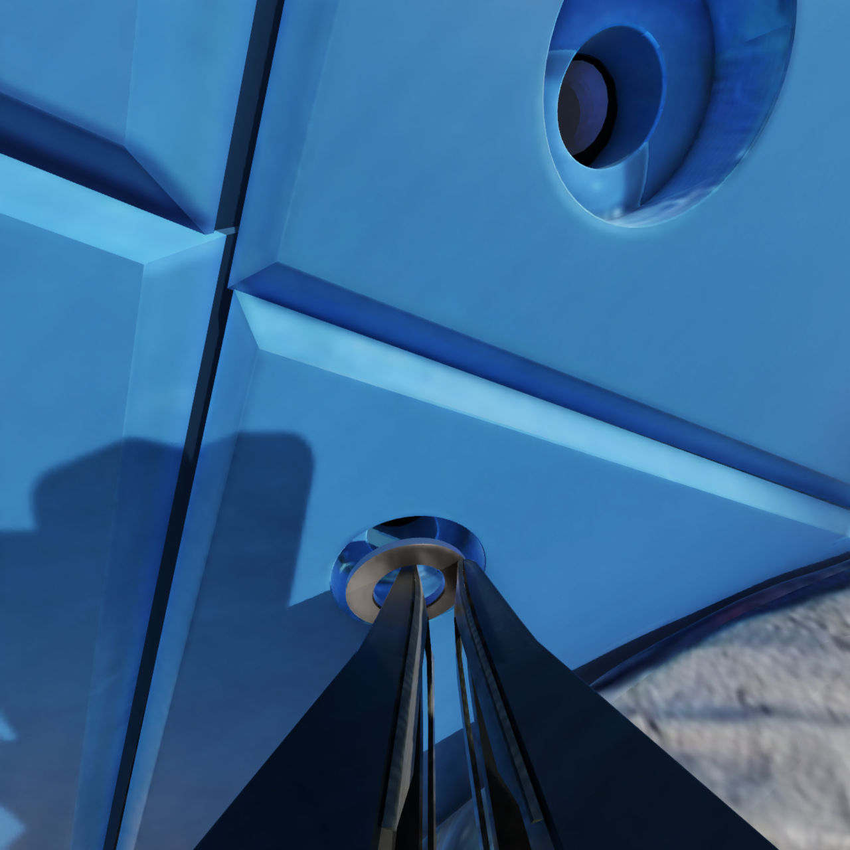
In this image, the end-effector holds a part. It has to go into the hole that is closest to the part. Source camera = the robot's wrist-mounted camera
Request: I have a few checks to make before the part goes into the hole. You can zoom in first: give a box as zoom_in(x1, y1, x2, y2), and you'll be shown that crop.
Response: zoom_in(240, 350, 580, 690)
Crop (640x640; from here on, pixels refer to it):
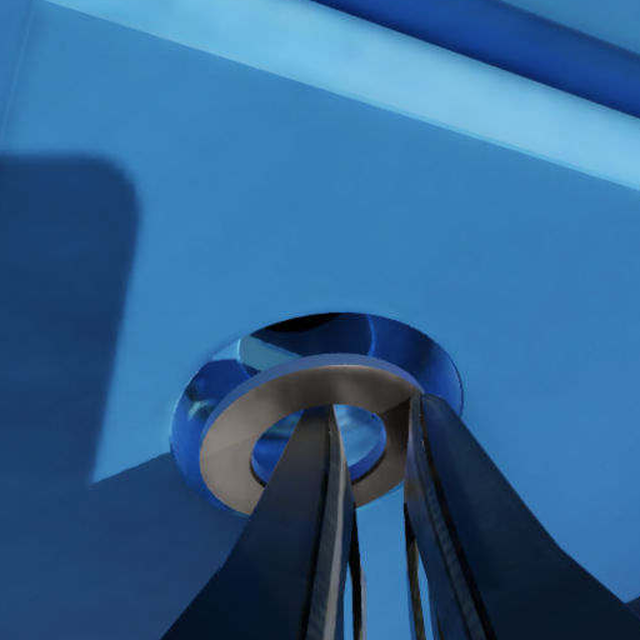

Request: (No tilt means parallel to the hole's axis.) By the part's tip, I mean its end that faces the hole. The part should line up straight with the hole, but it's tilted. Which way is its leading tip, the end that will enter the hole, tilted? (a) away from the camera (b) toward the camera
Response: b

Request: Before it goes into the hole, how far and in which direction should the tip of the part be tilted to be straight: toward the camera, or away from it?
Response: 3° away from the camera

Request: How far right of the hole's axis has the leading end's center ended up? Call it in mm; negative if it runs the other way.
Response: -1

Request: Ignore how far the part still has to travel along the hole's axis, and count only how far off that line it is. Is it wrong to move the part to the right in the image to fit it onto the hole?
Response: No

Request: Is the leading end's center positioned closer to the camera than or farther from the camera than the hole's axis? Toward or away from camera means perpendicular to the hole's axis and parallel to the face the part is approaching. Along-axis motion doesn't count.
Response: Closer

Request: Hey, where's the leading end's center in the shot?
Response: [317, 434]

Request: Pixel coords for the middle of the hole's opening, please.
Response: [321, 426]

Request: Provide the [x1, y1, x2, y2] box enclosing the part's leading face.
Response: [199, 351, 428, 506]

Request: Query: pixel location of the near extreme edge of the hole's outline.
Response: [303, 315]

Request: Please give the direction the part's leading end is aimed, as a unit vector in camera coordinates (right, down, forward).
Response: [-0.19, -0.52, 0.83]

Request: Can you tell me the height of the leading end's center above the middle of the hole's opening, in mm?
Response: 4 mm

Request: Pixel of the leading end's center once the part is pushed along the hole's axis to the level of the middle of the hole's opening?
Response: [312, 409]

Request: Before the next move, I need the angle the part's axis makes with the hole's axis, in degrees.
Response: 3 deg

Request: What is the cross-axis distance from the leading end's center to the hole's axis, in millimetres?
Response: 4 mm
